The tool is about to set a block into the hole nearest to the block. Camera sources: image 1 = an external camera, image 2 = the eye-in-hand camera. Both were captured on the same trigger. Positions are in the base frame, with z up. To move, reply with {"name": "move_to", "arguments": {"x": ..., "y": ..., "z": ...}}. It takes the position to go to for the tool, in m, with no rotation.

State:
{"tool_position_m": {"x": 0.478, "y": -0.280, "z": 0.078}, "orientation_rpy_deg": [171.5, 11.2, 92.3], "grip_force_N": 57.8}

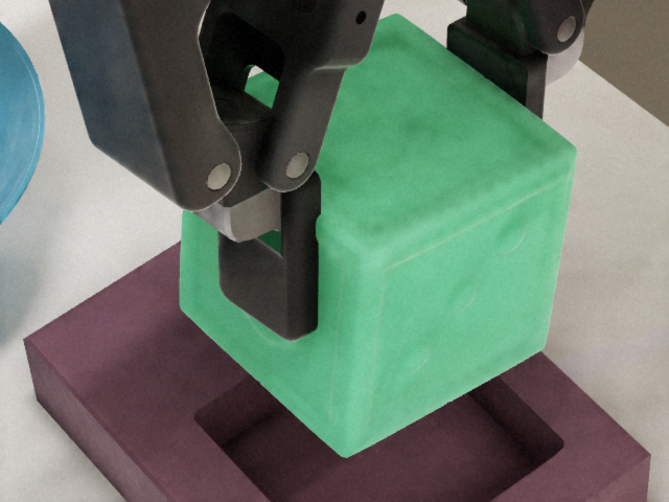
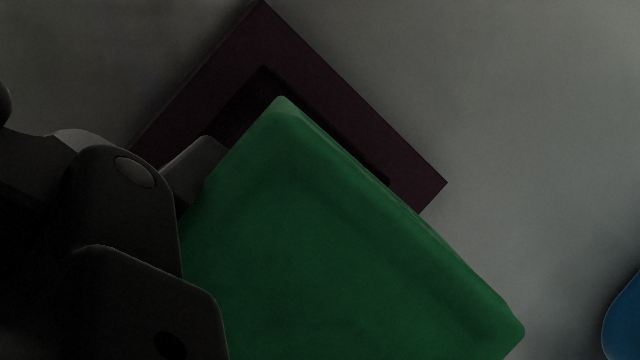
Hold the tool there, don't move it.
{"name": "move_to", "arguments": {"x": 0.478, "y": -0.280, "z": 0.078}}
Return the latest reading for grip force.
57.8 N
